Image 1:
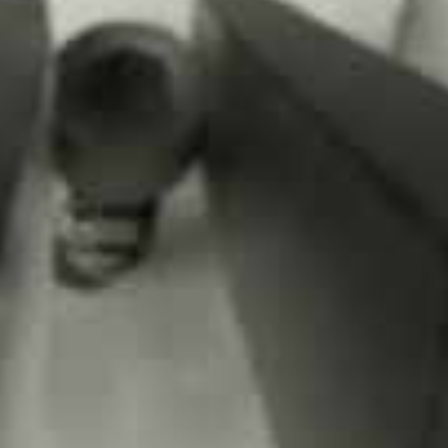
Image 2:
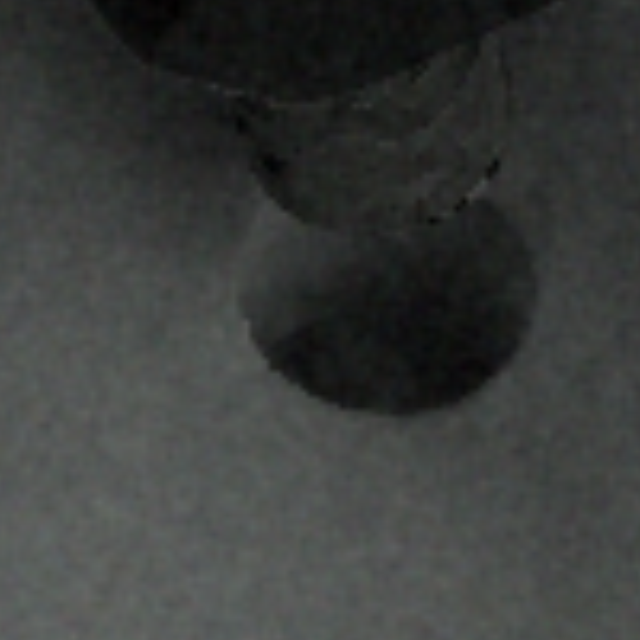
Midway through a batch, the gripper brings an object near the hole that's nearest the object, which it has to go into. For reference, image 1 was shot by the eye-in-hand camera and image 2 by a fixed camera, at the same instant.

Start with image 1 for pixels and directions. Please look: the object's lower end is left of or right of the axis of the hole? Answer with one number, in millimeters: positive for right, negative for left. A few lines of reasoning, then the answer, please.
Leading end at (106, 239), hole at (87, 246)
Gap along the axis ≈ 6.2 mm
Pushed straight in, it lands at (105, 252)
Its miss has a component of 17.2 px right
Scale that way ≈ 10.31 px/mm
Offset = 17.2 / 10.31 = 1.7 mm
Answer: 1.7

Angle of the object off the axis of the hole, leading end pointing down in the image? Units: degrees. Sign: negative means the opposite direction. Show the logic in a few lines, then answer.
Leading end at (106, 239)
20 mm back along its center line: (120, 138)
If it were straight, that would be at (110, 188)
The difference has a component of 51.7 px up in the image
At about 11.91 px/mm, that's 51.7 / 11.91 = 4.3 mm
Its upper end leans asin(4.3 / 20) = 12° that way, so its leading end points down in the image
Answer: 12

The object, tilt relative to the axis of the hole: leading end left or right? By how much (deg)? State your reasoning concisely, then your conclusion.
Leading end at (106, 239)
20 mm back along its center line: (120, 138)
If it were straight, that would be at (110, 188)
The difference has a component of 11.8 px right
At about 12.54 px/mm, that's 11.8 / 12.54 = 0.9 mm
Its upper end leans asin(0.9 / 20) = 3° that way, so its leading end points left
Answer: Left, 3°

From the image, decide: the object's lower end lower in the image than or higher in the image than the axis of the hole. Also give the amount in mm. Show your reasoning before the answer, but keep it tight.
Leading end at (106, 239), hole at (87, 246)
Gap along the axis ≈ 6.2 mm
Pushed straight in, it lands at (105, 252)
Its miss has a component of 5.8 px down in the image
Scale that way ≈ 9.86 px/mm
Offset = 5.8 / 9.86 = 0.6 mm
Answer: Lower, 0.6 mm
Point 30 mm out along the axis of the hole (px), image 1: (89, 170)
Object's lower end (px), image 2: (382, 125)
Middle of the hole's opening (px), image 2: (385, 283)
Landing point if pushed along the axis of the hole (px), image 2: (373, 235)

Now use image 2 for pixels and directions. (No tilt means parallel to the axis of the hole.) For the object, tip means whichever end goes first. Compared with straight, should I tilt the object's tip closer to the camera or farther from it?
Closer to the camera.

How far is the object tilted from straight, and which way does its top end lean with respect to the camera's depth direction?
5 degrees, top end toward the camera
